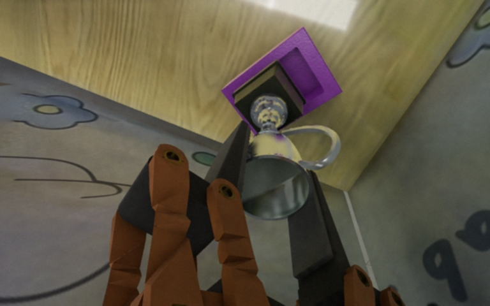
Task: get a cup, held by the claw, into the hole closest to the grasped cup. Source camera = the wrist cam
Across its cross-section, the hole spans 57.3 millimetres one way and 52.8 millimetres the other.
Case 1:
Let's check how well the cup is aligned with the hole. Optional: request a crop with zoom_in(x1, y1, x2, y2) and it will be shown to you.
zoom_in(140, 0, 410, 270)
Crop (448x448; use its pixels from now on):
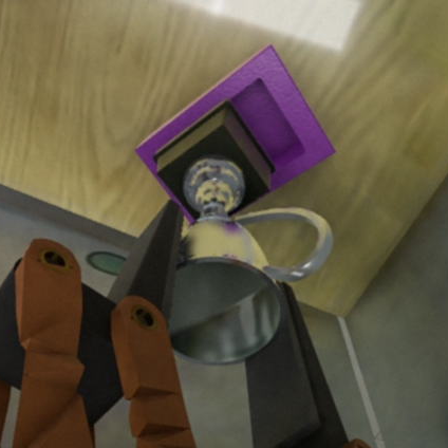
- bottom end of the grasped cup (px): (214, 159)
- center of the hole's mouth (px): (243, 143)
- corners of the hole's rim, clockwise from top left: (181, 135), (260, 76), (307, 151), (228, 201)
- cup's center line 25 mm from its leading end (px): (213, 175)
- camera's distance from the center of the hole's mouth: 27.2 cm
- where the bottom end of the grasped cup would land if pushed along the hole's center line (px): (217, 148)
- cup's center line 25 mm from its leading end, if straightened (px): (210, 172)
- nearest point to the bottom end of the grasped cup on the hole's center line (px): (242, 154)
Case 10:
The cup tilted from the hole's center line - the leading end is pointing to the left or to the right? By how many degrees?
3.7° left
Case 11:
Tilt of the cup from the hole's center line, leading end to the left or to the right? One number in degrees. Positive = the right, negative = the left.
-3.7
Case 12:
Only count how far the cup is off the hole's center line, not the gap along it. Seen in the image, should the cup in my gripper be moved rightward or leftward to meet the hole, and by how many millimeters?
Rightward, 15.8 mm
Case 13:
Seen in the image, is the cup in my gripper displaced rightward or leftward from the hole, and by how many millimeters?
Leftward, 15.8 mm
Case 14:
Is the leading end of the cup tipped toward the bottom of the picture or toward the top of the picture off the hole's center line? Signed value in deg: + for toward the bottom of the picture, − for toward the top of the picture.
-4.0
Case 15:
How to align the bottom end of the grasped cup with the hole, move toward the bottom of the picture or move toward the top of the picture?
up
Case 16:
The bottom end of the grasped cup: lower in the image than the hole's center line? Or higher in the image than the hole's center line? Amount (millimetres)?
3.6 mm lower
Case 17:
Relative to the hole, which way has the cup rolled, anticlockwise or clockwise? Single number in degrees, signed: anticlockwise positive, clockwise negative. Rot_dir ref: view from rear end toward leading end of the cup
0.4
